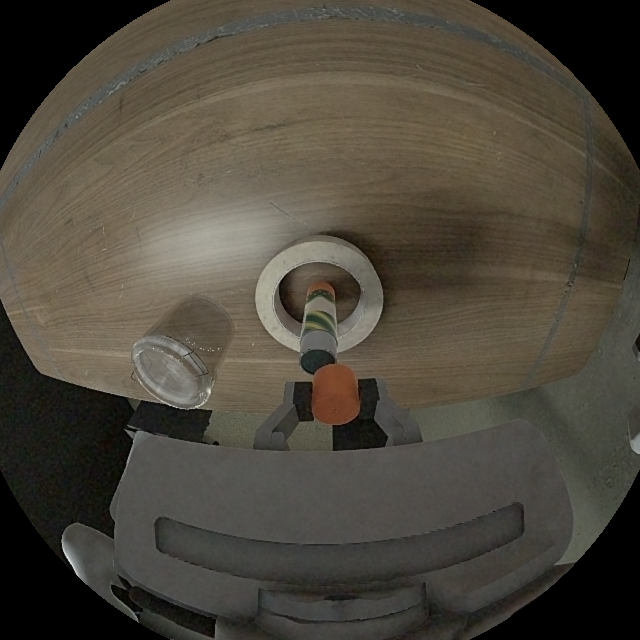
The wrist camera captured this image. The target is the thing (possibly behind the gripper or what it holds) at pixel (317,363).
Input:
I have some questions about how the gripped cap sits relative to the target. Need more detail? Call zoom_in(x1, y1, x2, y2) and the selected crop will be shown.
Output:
zoom_in(260, 330, 380, 450)
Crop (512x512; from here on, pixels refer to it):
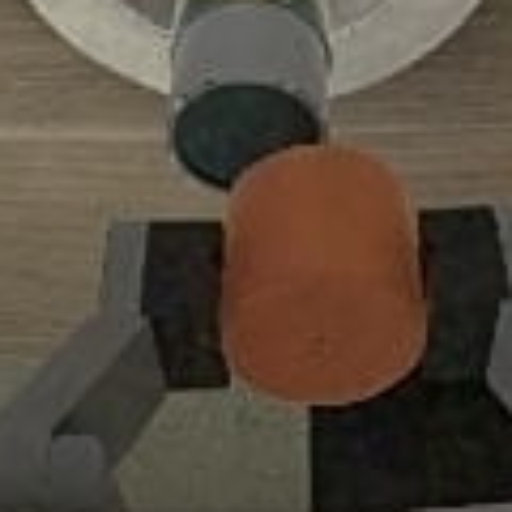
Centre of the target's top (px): (247,140)
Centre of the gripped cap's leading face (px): (317,218)
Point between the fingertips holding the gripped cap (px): (321,235)
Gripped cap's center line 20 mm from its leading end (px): (321,320)
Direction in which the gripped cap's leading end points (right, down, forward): [0.02, -0.45, 0.89]
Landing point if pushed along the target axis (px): (315,164)
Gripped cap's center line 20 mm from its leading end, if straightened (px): (319,329)
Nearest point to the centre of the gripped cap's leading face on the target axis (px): (244,194)
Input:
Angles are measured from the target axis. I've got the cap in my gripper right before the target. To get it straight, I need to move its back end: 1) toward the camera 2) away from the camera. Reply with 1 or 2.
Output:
2
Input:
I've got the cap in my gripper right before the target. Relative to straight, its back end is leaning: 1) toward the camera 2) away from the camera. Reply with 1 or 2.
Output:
1
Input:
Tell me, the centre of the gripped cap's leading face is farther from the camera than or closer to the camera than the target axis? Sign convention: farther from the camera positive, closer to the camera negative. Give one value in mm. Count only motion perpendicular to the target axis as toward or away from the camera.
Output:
5
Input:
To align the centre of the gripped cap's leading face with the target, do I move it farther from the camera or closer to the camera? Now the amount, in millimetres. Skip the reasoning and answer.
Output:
Closer, 5 mm
